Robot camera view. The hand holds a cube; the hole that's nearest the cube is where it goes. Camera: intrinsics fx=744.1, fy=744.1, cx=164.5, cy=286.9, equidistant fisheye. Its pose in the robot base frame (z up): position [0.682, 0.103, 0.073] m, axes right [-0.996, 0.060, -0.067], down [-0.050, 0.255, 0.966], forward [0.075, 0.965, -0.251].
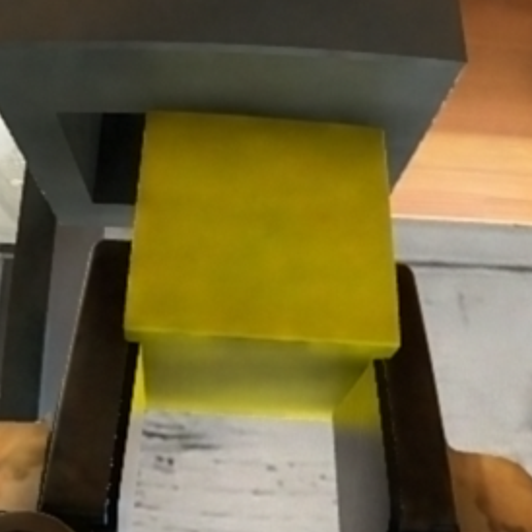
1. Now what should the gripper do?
Tilt the cube's back end 10° further from the camera, pivoting on its leading end. Roll it 3° anticlockwise, as seen from its back end. Shift the cube 10 mm to the left and 3 mm further from the camera. Then guide it straight in.
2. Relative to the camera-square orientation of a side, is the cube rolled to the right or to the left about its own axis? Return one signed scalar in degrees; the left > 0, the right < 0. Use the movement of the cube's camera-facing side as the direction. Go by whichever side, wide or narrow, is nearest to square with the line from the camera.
-5
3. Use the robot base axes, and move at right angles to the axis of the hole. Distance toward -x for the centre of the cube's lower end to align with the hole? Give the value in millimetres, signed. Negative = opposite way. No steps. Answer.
-10
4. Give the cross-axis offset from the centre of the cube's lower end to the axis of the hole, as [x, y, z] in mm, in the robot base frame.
[9.8, 3.0, 0.0]
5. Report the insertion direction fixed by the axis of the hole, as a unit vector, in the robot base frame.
[0.00, 0.00, -1.00]
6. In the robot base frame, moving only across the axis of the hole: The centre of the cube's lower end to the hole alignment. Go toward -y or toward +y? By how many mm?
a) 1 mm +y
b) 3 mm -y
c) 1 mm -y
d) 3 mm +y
d
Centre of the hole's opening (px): (184, 167)
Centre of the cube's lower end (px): (254, 183)
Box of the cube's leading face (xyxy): [146, 108, 383, 242]
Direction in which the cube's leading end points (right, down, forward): [0.07, -0.90, 0.42]
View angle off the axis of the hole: 66°
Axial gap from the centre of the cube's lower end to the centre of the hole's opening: 3 mm
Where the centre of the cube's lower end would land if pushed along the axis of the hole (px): (255, 161)
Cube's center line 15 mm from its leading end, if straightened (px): (250, 289)
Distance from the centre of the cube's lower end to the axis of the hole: 10 mm
